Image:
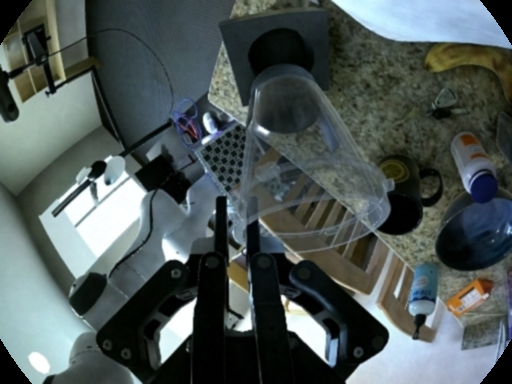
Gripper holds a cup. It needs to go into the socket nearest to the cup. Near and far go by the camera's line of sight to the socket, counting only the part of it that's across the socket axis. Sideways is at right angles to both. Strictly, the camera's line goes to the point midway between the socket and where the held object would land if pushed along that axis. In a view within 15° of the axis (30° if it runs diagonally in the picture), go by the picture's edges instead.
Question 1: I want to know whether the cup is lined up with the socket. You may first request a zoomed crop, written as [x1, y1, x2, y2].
[160, 0, 460, 300]
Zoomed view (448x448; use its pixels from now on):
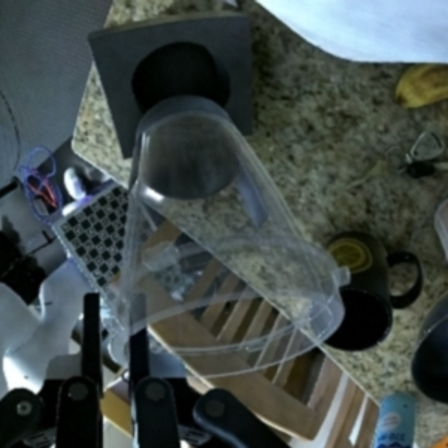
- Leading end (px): (185, 137)
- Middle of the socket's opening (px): (182, 88)
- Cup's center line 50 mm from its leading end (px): (195, 178)
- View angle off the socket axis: 23°
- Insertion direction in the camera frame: [-0.12, -0.82, 0.56]
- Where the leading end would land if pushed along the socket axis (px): (176, 121)

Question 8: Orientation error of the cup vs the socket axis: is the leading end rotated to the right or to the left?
Right

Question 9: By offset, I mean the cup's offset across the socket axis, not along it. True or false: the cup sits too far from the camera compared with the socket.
True

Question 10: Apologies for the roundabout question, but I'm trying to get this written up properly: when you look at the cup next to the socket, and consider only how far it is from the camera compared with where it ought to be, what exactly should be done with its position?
Move it closer to the camera
